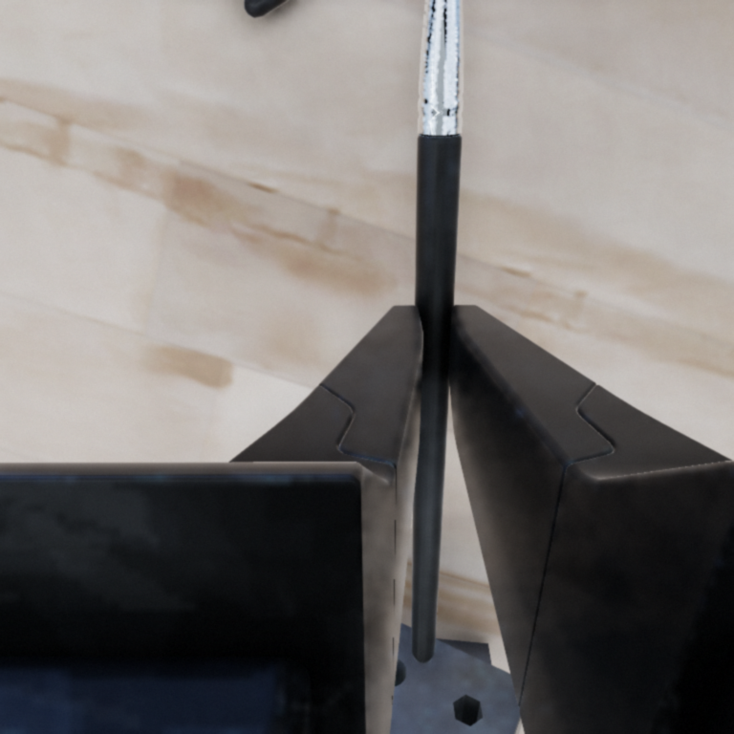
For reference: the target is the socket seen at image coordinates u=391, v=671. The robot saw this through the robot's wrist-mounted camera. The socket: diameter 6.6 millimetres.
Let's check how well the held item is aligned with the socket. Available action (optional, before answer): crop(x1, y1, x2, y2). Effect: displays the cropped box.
crop(320, 510, 530, 720)
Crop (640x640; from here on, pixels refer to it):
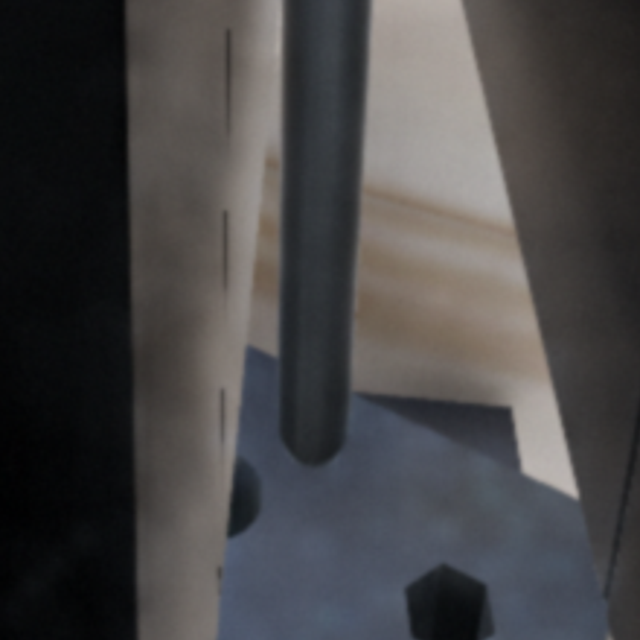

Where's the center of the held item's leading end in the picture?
(312, 452)

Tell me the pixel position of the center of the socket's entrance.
(216, 494)

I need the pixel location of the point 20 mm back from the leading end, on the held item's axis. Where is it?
(318, 236)

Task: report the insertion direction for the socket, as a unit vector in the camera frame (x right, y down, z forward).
[0.02, 0.79, 0.61]

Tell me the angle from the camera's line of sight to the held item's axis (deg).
40

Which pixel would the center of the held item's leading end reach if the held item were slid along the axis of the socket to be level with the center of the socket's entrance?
(309, 504)

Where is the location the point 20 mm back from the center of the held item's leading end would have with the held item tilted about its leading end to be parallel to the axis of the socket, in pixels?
(323, 286)

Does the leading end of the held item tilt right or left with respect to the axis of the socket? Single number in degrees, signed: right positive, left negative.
1

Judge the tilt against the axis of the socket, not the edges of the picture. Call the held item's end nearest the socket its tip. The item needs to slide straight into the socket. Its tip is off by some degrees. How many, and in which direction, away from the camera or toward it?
11 degrees, toward the camera.

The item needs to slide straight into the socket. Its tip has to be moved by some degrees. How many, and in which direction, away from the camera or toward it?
11 degrees, away from the camera.

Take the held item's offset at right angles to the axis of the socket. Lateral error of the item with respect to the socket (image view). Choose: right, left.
Right

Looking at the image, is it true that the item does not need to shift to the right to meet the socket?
Yes
